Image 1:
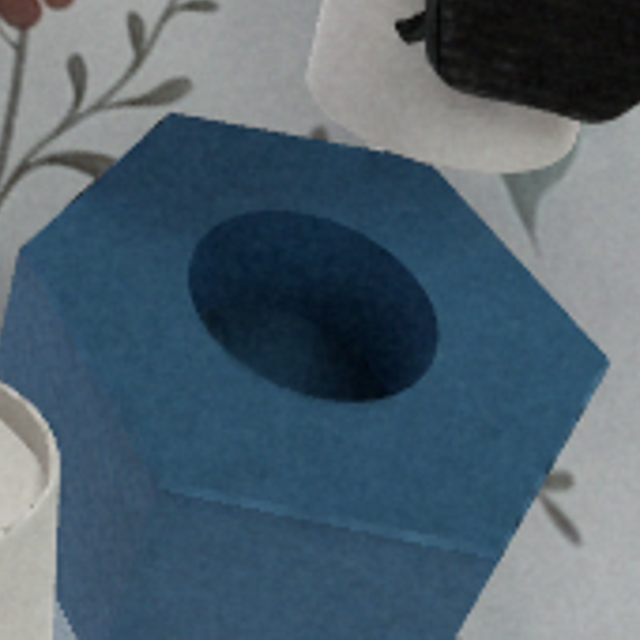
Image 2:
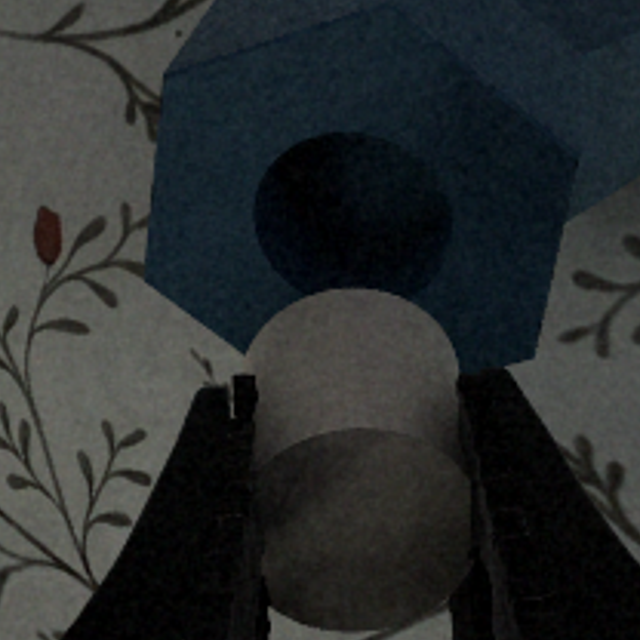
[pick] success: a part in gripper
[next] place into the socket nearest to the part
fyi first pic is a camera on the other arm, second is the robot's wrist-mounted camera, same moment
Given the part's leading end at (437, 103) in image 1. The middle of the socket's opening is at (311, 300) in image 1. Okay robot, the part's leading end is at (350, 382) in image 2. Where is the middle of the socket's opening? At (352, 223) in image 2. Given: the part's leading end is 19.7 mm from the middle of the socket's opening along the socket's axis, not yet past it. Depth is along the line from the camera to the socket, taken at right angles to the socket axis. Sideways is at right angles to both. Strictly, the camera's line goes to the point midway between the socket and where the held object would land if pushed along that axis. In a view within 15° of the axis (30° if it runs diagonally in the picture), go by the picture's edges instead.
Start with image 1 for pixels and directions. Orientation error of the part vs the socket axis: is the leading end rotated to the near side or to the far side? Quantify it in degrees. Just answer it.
near side, 9°

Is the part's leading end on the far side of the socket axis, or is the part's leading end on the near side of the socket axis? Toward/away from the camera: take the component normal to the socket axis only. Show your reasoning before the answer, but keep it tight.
Image 1: leading end at (437, 103), socket at (311, 300)
Image 2: leading end at (350, 382), socket at (352, 223)
Let g be the gap along the axis, d the offset away from image 1's camera, and s the offset to the right in image 1
s ≈ 3.3 mm
In image 1 it looks 17.6 mm out along the axis: 0.72 g + 0.69 d - 0.01 s = 17.6
In image 2 it looks 4.2 mm across the axis (right is positive): 0.98 d - 0.2 s = 4.2
Solving: g = 19.7 mm, d = 5.0 mm
Answer: far side

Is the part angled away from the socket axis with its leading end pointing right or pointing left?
right
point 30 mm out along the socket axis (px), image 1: (421, 15)
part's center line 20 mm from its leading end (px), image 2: (357, 530)
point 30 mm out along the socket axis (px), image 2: (296, 401)
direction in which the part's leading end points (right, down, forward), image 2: [-0.07, -0.35, 0.94]
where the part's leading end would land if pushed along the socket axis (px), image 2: (380, 268)
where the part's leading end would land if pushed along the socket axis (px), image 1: (365, 279)
